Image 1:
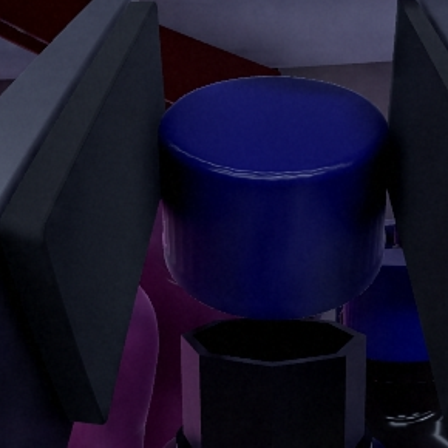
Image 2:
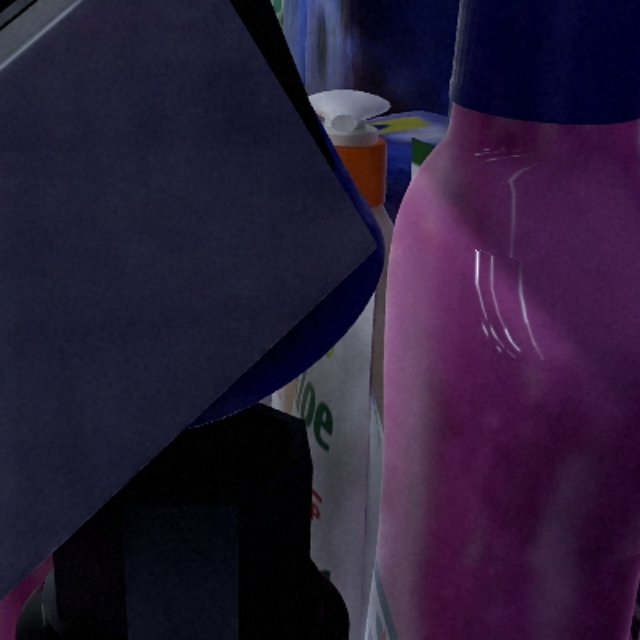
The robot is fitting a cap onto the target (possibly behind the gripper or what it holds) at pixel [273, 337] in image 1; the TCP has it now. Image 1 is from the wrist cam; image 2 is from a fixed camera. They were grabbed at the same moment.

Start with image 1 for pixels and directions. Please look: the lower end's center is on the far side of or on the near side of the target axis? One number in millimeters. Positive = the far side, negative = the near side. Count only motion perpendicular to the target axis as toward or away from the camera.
3.9
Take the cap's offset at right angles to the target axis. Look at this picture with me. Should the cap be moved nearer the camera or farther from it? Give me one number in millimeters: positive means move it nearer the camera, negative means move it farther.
+3.9 mm
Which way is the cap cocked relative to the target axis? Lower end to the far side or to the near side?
Far side
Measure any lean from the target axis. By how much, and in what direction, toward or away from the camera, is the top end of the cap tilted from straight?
31° toward the camera
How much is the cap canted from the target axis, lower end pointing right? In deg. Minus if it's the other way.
0
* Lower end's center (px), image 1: (274, 245)
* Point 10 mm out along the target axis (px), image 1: (273, 261)
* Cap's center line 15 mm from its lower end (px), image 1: (274, 146)
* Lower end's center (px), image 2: (226, 309)
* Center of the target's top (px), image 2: (183, 443)
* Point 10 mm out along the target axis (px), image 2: (181, 333)
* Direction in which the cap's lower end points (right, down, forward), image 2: [0.40, 0.67, 0.63]
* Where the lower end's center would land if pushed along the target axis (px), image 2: (226, 435)
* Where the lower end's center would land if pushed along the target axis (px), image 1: (274, 329)
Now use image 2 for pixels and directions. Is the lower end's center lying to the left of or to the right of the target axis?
Right
